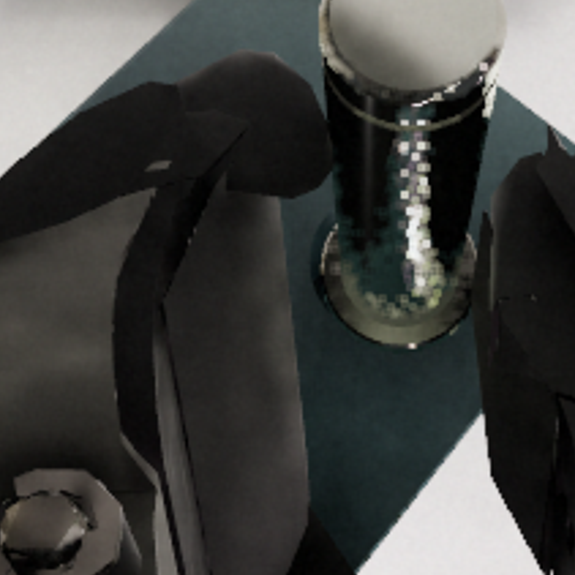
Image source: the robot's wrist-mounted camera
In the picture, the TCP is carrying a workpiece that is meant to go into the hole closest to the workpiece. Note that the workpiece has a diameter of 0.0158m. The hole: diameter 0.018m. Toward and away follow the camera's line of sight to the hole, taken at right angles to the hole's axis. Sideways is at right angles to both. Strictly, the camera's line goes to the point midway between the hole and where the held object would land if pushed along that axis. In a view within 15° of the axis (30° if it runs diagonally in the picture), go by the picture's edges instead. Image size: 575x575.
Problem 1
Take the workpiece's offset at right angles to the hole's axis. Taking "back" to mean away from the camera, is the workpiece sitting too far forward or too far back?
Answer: too far forward
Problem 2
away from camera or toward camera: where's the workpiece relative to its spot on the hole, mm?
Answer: toward camera, 6.7 mm
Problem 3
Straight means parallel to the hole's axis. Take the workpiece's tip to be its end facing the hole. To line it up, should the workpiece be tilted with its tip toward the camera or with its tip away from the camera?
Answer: Tilt it 3.2° with its tip toward the camera.
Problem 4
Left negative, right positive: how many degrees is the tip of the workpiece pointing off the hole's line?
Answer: 4.8°
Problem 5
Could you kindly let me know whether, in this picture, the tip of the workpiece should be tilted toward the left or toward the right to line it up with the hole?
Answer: The tip should be tilted toward the left.
